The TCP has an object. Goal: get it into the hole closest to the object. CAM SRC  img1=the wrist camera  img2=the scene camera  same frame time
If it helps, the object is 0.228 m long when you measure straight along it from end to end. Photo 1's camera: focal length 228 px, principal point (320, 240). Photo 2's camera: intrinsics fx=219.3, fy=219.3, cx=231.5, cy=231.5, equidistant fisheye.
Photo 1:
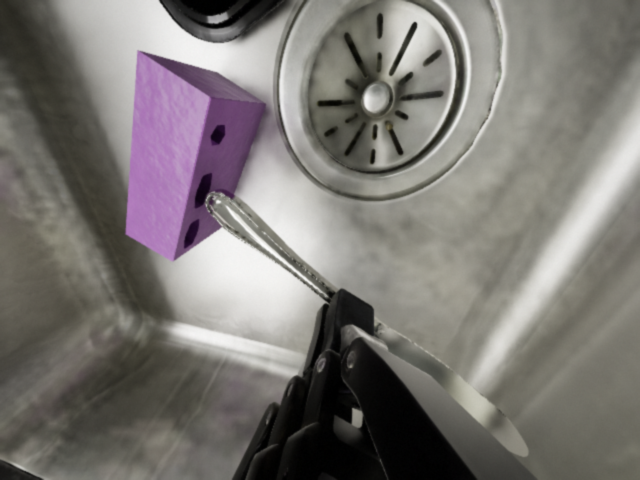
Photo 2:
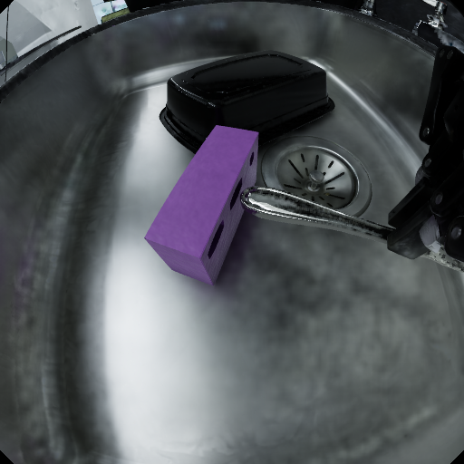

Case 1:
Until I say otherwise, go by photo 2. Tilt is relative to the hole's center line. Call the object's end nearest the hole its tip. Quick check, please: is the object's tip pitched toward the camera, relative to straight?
No
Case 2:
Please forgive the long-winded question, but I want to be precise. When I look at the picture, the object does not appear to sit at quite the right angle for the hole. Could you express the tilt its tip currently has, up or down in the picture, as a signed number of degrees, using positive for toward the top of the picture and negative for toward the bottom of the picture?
-1.8°
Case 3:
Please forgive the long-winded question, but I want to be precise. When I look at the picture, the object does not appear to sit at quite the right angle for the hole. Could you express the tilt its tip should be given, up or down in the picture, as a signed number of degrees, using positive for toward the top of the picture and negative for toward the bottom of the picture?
+1.8°
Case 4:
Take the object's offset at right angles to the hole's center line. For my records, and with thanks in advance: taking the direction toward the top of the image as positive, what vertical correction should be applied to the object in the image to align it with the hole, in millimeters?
+1 mm
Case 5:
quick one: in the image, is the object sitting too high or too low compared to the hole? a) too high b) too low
b
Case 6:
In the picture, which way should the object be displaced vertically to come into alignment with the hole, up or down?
Up
